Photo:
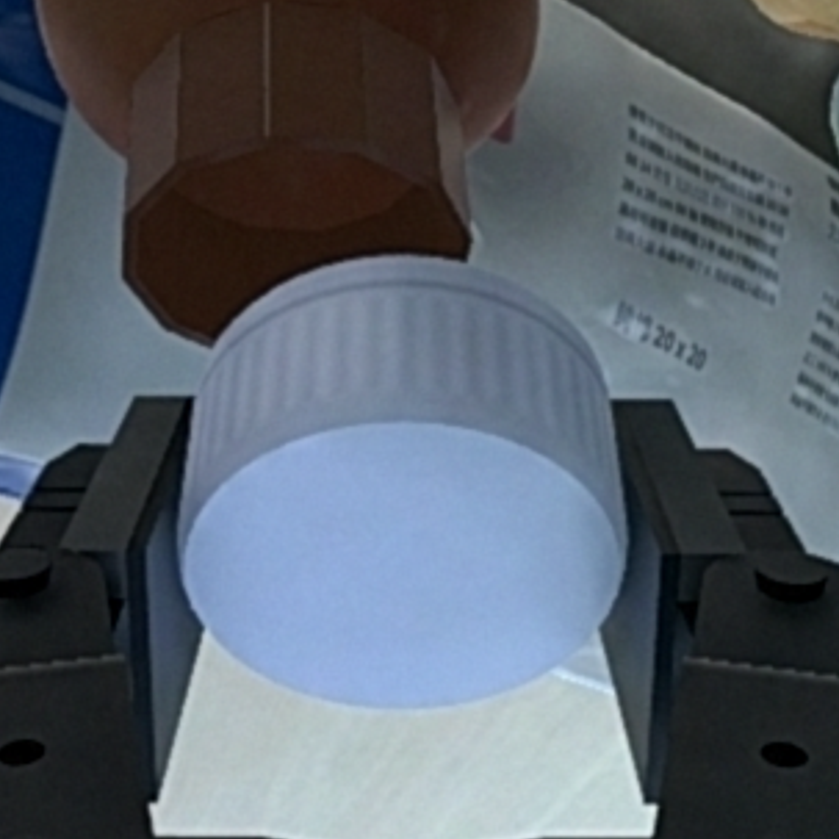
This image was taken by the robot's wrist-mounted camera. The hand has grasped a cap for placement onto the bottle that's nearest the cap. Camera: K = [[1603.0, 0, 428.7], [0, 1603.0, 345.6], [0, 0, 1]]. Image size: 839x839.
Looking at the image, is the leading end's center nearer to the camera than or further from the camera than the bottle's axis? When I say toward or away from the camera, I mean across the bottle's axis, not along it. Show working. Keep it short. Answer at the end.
Leading end at x=402, y=409, bottle at x=296, y=259
Gap along the axis ≈ 11.3 mm
Pushed straight on, it lands at x=397, y=316
Its miss has a component of 60.4 px further from the camera
Scale that way ≈ 6.63 px/mm
Offset = 60.4 / 6.63 = 9.1 mm
Final answer: further

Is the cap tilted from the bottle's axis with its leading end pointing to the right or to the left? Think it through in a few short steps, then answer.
Leading end at x=402, y=409
20 mm back along its center line: x=402, y=571
If it were straight, that would be at x=414, y=597
The difference has a component of 12.3 px to the left
At about 11.64 px/mm, that's 12.3 / 11.64 = 1.1 mm
Its rear end leans asin(1.1 / 20) = 3° that way, so its leading end points to the right
Final answer: right

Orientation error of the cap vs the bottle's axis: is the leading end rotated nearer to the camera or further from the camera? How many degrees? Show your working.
Leading end at x=402, y=409
20 mm back along its center line: x=402, y=571
If it were straight, that would be at x=414, y=597
The difference has a component of 22.5 px nearer to the camera
At about 5.71 px/mm, that's 22.5 / 5.71 = 3.9 mm
Its rear end leans asin(3.9 / 20) = 11° that way, so its leading end points further from the camera
Final answer: 11° further
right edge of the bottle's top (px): x=471, y=252
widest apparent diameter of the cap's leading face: 409 px
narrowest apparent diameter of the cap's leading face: 297 px
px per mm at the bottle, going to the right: 10.7
